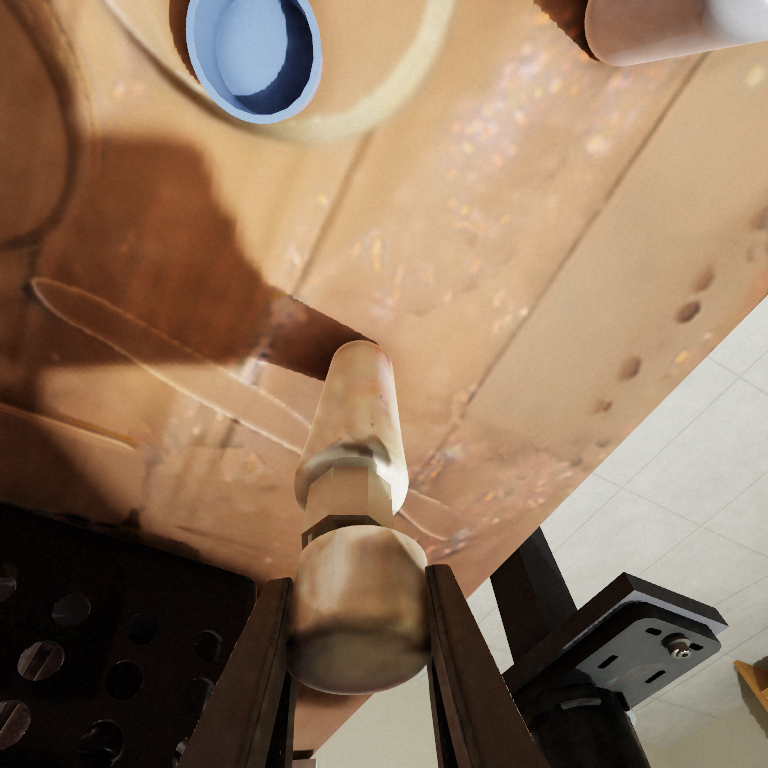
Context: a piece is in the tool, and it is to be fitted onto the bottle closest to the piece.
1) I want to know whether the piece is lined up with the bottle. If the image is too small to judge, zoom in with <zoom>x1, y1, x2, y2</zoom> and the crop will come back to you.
<zoom>250, 400, 560, 710</zoom>
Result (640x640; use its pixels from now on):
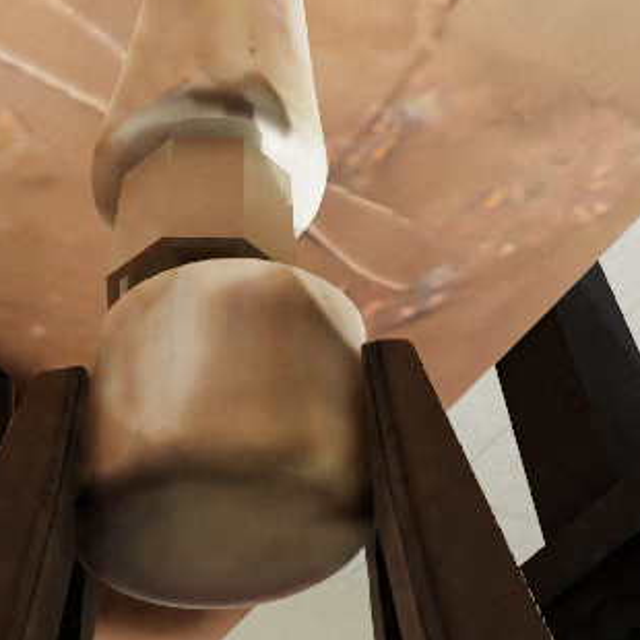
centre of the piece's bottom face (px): x=232, y=336
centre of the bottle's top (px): x=201, y=304
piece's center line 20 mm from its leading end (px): x=224, y=543
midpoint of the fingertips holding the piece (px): x=226, y=380
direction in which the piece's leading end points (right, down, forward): [-0.01, -0.55, 0.83]
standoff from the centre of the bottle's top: 6 mm
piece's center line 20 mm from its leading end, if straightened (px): x=229, y=534
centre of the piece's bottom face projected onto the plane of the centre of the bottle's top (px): x=233, y=288

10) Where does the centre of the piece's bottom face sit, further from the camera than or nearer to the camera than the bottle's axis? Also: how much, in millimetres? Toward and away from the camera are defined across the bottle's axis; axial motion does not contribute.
nearer, 3 mm

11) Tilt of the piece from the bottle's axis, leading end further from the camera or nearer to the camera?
nearer

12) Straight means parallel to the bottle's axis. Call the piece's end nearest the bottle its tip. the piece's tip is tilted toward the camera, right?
yes
